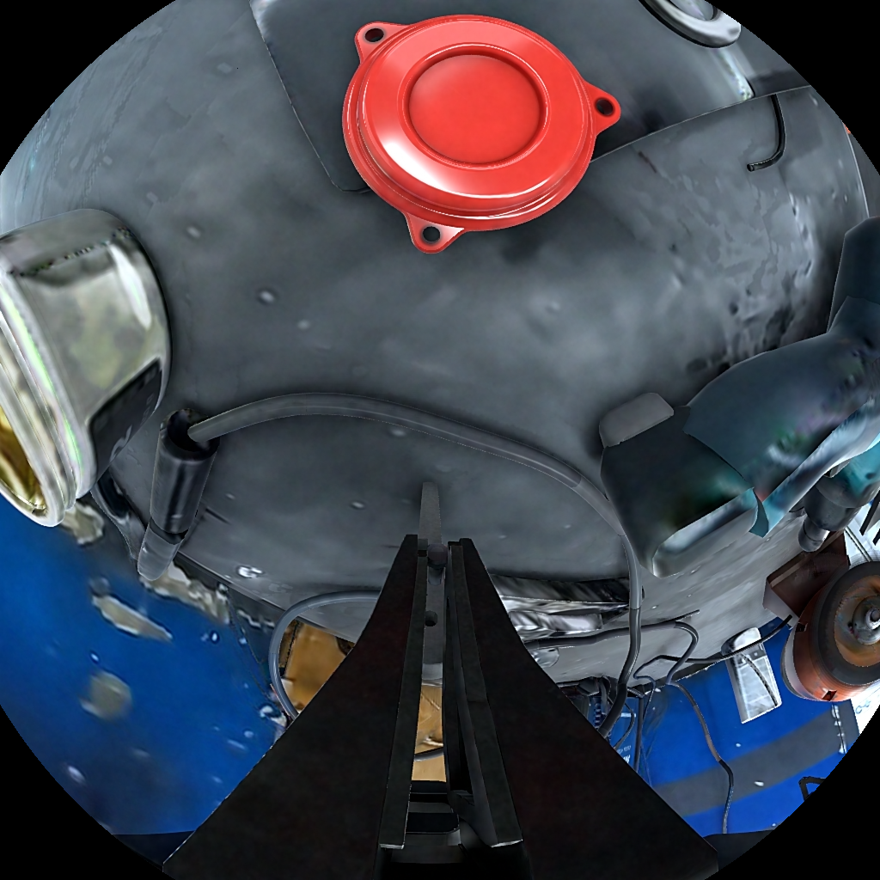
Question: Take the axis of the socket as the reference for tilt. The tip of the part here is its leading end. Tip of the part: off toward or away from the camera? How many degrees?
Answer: Toward, 3°
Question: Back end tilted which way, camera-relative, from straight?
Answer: Away from the camera.
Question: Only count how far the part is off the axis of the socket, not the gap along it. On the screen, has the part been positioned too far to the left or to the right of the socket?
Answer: It has been positioned too far to the right.
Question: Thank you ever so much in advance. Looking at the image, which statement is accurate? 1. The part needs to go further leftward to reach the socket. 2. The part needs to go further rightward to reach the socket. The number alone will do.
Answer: 1
